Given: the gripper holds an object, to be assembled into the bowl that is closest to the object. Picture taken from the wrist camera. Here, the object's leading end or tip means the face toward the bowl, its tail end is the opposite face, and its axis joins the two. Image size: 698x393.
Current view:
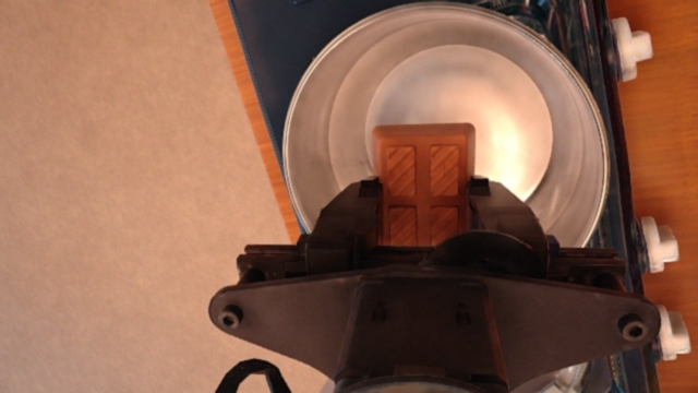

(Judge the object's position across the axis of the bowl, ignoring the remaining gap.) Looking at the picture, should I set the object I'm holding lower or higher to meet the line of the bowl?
higher
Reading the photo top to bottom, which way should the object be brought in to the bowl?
Toward the top
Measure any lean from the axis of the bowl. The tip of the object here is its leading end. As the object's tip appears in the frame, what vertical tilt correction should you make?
Tip tilted up
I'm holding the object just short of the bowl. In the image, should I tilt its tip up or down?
Up
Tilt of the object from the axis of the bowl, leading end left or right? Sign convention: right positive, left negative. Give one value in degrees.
-13.0
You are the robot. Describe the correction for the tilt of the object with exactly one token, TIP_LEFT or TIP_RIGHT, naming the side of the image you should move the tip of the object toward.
TIP_RIGHT
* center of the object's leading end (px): [423, 217]
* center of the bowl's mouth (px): [428, 175]
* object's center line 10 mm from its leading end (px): [423, 227]
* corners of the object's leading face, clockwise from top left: [371, 125], [475, 122], [471, 303], [378, 301]
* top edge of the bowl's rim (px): [438, 8]
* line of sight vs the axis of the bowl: 22.6°
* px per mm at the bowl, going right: 2.7
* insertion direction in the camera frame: [0.36, -0.35, 0.87]
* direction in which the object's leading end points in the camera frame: [0.14, -0.31, 0.94]
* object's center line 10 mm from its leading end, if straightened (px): [416, 229]
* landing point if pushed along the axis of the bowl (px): [428, 210]
